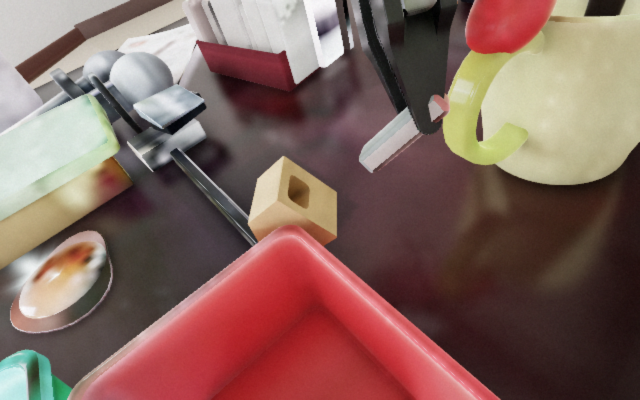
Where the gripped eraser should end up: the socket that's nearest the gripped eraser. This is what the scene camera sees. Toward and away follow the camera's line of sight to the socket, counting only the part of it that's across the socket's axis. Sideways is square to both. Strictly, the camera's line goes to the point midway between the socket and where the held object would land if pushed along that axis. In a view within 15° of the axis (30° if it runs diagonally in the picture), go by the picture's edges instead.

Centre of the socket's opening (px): (299, 191)
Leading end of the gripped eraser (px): (366, 161)
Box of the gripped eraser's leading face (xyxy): [355, 147, 376, 176]
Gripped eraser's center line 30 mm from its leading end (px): (429, 108)
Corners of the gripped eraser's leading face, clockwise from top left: (361, 147), (376, 162), (372, 176), (355, 161)
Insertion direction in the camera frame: [-0.68, 0.49, 0.55]
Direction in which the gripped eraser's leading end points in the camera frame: [-0.62, 0.54, 0.57]
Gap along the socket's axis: 30.0 mm
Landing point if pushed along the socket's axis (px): (314, 199)

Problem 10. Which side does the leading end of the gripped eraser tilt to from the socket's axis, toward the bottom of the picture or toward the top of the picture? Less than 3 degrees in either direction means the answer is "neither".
Down

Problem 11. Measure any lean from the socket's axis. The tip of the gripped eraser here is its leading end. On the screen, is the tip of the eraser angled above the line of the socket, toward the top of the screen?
No

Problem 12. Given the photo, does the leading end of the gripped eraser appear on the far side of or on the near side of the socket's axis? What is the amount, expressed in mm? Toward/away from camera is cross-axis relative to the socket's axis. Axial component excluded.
Far side, 5.5 mm

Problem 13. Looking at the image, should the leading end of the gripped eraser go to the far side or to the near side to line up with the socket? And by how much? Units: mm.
Near side, 5.5 mm

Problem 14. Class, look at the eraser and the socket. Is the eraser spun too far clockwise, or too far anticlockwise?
clockwise

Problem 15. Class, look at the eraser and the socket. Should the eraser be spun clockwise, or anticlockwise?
anticlockwise

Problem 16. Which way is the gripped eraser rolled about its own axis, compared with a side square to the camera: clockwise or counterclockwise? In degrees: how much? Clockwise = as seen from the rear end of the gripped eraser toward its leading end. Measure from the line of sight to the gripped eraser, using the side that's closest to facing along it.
Counterclockwise, 13.3 degrees

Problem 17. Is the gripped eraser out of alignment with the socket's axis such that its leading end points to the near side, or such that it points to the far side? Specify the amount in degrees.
Far side, 1.0 degrees
